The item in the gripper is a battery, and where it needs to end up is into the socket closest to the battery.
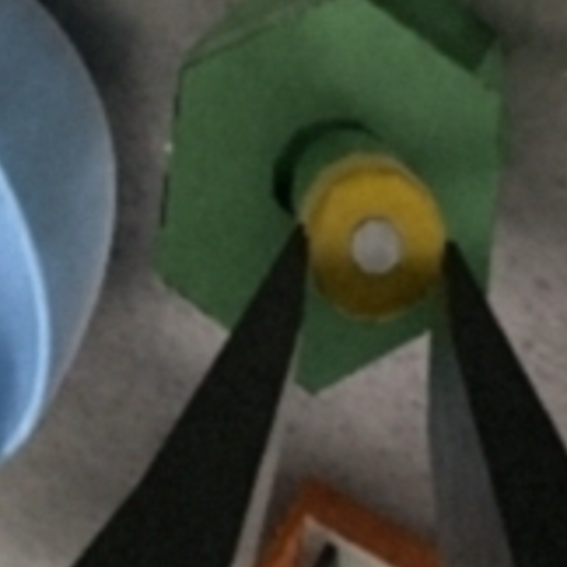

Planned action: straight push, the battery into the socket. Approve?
Not yet. Tilt the battery's rear end 2° right and 2° down in the image, pivoting on its leading end. Move the battery 1 mm left. Then guide it straight in.
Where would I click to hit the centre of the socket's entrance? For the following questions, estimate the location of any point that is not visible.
[333, 183]
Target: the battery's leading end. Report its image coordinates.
[346, 186]
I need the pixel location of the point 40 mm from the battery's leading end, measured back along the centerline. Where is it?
[372, 236]
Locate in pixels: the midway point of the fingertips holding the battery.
[372, 248]
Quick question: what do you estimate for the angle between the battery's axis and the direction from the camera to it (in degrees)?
9°
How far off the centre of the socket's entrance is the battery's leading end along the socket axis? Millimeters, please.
Hard to tell when looking along the axis: roughly 0 to 21 mm. A look from the side would help.
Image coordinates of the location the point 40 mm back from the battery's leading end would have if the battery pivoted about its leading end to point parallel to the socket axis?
[385, 251]
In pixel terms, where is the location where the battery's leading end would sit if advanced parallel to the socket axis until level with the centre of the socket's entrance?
[342, 180]
